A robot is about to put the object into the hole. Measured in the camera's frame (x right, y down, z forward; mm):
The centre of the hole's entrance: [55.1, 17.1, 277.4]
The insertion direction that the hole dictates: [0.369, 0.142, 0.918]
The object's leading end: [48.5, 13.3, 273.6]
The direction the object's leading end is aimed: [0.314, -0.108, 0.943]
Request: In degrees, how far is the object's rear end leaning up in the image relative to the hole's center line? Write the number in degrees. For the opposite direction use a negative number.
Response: -15
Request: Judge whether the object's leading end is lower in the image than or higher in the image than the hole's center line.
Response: Higher
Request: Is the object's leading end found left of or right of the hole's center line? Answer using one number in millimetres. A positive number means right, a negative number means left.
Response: -5
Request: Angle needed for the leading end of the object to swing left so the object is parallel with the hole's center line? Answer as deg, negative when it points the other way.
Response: -3
